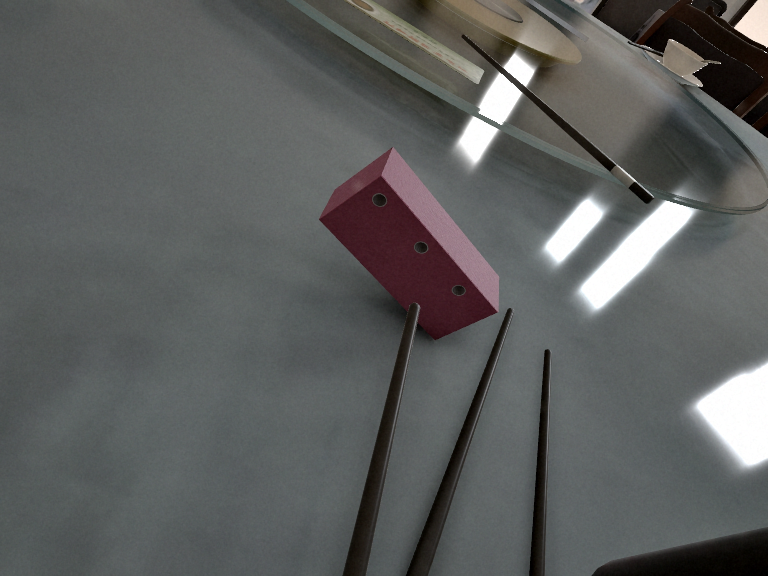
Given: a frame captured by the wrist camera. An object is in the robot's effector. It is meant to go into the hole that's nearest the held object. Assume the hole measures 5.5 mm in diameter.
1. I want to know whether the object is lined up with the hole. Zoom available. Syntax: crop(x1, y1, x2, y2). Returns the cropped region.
crop(330, 210, 480, 360)
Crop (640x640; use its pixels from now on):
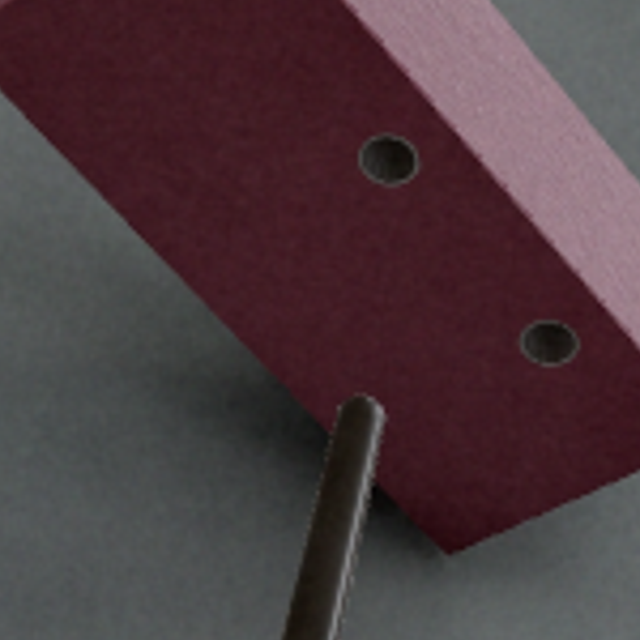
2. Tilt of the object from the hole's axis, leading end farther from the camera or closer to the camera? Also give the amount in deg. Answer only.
4 degrees closer
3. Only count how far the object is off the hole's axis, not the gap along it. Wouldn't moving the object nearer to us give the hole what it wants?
Yes
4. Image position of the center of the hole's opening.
(388, 160)
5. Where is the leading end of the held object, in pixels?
(363, 406)
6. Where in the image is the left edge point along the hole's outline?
(362, 154)
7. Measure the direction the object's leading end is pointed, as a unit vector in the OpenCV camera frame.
[0.20, -0.67, 0.71]
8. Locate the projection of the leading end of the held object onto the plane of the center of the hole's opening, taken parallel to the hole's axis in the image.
(408, 191)
